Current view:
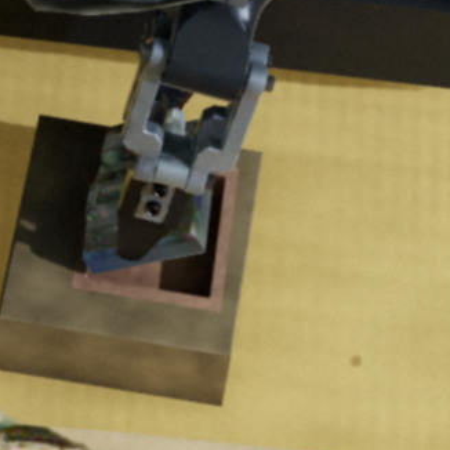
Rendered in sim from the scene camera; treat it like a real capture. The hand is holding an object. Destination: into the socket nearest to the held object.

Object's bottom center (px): x=158, y=204
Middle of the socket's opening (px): x=156, y=225
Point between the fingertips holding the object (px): x=136, y=199
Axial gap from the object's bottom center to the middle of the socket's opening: 12.0 mm
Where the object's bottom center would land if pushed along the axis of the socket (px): x=155, y=226
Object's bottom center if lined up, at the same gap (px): x=159, y=204
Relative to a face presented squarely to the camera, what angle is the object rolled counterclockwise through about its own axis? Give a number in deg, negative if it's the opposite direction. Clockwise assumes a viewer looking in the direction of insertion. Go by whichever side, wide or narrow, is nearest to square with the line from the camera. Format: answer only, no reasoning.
-33
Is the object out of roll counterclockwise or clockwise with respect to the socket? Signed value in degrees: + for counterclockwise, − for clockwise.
1
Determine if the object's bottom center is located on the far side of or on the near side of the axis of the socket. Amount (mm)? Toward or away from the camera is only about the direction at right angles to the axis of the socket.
Near side, 0.2 mm
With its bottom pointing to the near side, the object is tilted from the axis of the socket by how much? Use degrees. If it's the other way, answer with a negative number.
1
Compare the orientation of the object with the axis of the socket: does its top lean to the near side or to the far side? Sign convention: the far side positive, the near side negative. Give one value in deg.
1
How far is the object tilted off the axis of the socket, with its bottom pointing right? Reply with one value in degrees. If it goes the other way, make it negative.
31
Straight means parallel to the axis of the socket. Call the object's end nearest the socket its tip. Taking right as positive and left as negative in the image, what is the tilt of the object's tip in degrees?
31°
